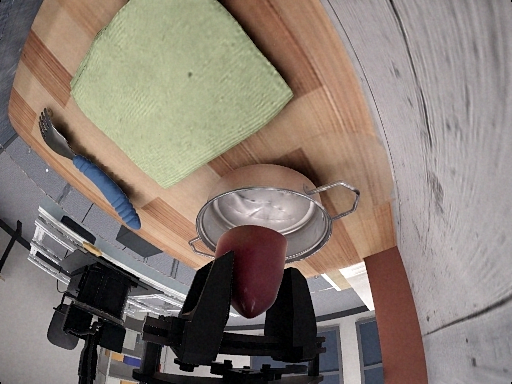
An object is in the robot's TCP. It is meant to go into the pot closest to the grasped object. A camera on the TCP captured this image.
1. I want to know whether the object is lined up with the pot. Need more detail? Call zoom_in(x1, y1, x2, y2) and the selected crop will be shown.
zoom_in(90, 70, 390, 370)
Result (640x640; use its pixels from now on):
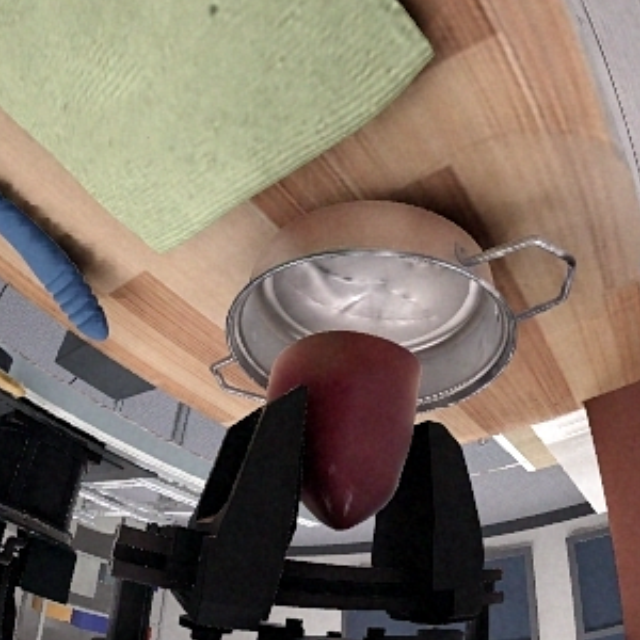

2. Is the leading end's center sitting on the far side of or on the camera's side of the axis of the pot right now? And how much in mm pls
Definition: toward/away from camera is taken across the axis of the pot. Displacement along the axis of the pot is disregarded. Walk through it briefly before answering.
Leading end at (345, 372), pot at (369, 356)
Gap along the axis ≈ 18.6 mm
Pushed straight in, it lands at (347, 318)
Its miss has a component of 36.8 px towards the camera
Scale that way ≈ 1.81 px/mm
Offset = 36.8 / 1.81 = 20.3 mm
Answer: Camera's side, 20.3 mm

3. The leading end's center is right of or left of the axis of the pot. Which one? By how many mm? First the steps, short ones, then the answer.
Leading end at (345, 372), pot at (369, 356)
Gap along the axis ≈ 18.6 mm
Pushed straight in, it lands at (347, 318)
Its miss has a component of 22.4 px left
Scale that way ≈ 3.18 px/mm
Offset = 22.4 / 3.18 = 7.0 mm
Answer: Left, 7.0 mm

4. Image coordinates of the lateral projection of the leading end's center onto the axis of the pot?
(368, 406)

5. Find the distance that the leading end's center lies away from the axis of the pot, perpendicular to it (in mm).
21.5 mm
